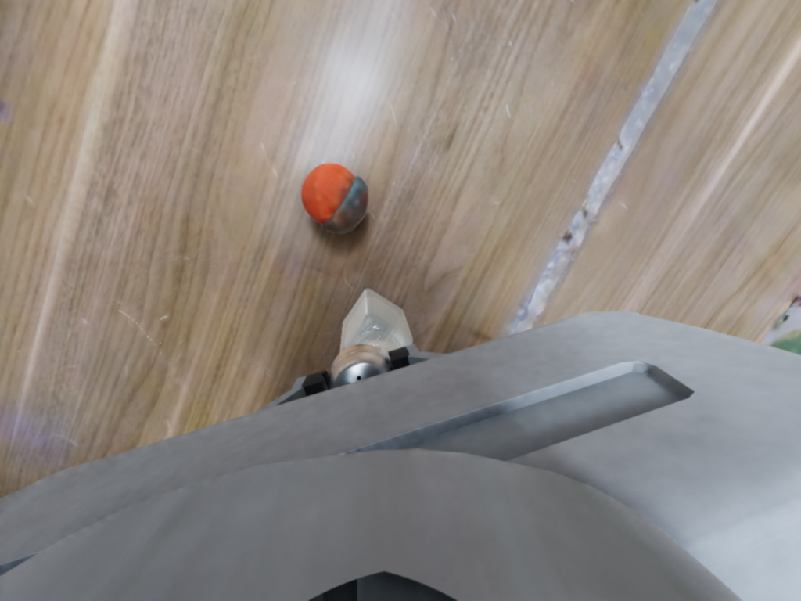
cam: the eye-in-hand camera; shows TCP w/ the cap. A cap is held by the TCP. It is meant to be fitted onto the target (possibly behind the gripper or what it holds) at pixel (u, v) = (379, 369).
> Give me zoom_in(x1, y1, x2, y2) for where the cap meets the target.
zoom_in(290, 260, 470, 440)
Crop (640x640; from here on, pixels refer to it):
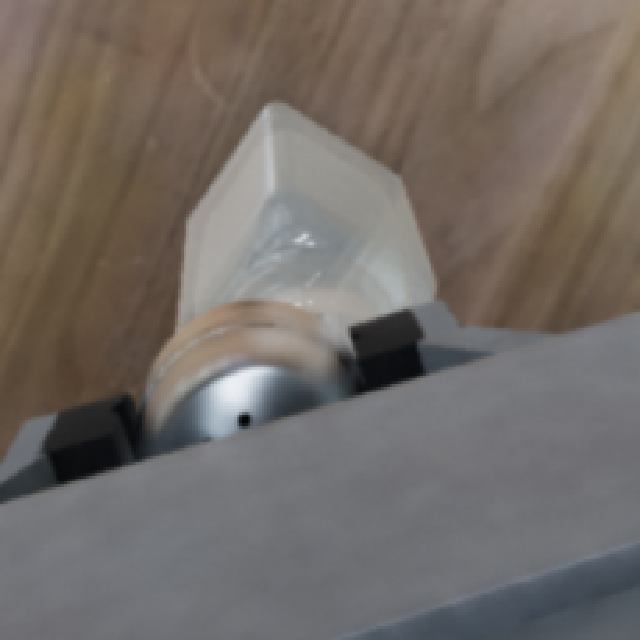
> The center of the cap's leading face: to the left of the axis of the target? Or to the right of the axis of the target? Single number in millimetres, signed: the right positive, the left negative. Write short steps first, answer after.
Leading end at (255,406), target at (316,388)
Gap along the axis ≈ 5.0 mm
Pushed straight on, it lands at (256,389)
Its miss has a component of 60.7 px to the left
Scale that way ≈ 6.52 px/mm
Offset = 60.7 / 6.52 = 9.3 mm
So: -9.3
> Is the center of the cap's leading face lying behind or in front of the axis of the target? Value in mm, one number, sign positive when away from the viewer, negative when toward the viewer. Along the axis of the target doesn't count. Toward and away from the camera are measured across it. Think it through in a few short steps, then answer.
Leading end at (255,406), target at (316,388)
Gap along the axis ≈ 5.0 mm
Pushed straight on, it lands at (256,389)
Its miss has a component of 3.5 px toward the viewer
Scale that way ≈ 5.87 px/mm
Offset = 3.5 / 5.87 = 0.6 mm
So: -0.6
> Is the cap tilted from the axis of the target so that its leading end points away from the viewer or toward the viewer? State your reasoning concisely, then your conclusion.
Leading end at (255,406)
10 mm back along its center line: (256,433)
If it were straight, that would be at (255,441)
The difference has a component of 8.2 px toward the viewer
At about 6.42 px/mm, that's 8.2 / 6.42 = 1.3 mm
Its rear end leans asin(1.3 / 10) = 7° that way, so its leading end points away from the viewer
So: Away
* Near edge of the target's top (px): (312,297)
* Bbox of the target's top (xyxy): [218, 298, 412, 473]
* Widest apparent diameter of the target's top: 195 px
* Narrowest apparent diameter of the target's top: 173 px
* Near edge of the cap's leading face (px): (249,299)
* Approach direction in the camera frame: [-0.13, -0.25, 0.96]
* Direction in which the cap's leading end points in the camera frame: [-0.14, -0.12, 0.98]
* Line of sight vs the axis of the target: 28 degrees
